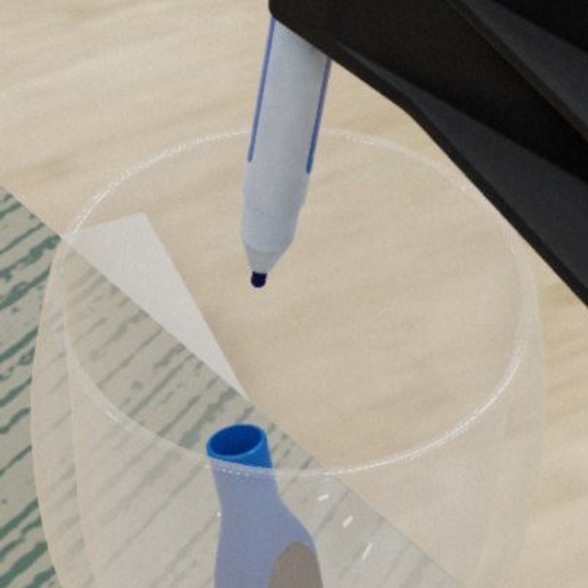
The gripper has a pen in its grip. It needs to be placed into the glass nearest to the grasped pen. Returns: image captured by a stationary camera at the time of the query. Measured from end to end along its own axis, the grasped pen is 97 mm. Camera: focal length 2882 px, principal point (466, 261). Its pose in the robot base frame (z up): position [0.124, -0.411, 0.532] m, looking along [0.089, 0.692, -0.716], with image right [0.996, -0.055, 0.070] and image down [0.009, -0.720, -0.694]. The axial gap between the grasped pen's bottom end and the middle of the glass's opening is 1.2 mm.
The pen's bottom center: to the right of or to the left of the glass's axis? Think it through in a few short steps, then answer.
Bottom at (257, 284), glass at (294, 291)
Gap along the axis ≈ 1.2 mm
Pushed straight in, it lands at (257, 289)
Its miss has a component of 37.0 px to the left
Scale that way ≈ 6.2 px/mm
Offset = 37.0 / 6.2 = 6.0 mm
So: Left
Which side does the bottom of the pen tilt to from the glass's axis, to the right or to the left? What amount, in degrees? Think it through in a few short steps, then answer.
Bottom at (257, 284)
50 mm back along its center line: (297, 66)
If it were straight, that would be at (263, 53)
The difference has a component of 33.7 px to the right
At about 6.75 px/mm, that's 33.7 / 6.75 = 5.0 mm
Its tail end leans asin(5.0 / 50) = 6° that way, so its bottom points to the left
So: 6 deg left
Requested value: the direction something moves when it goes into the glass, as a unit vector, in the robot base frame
[0.00, 0.00, -1.00]
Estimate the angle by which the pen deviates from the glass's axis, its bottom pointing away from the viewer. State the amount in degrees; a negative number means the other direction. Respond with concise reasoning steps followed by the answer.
If it were straight, the pen would be seen about 44° from end-on
It's seen about 41° from end-on
Its tail end leans 44 - 41 = 3° toward the viewer, so its bottom points away from the viewer
So: 3
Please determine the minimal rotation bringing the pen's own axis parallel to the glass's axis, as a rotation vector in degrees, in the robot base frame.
[-3, -6, 0]
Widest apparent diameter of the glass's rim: 460 px
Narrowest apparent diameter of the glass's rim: 334 px
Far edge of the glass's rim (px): (298, 132)
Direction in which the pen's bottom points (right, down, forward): [-0.17, 0.66, 0.74]
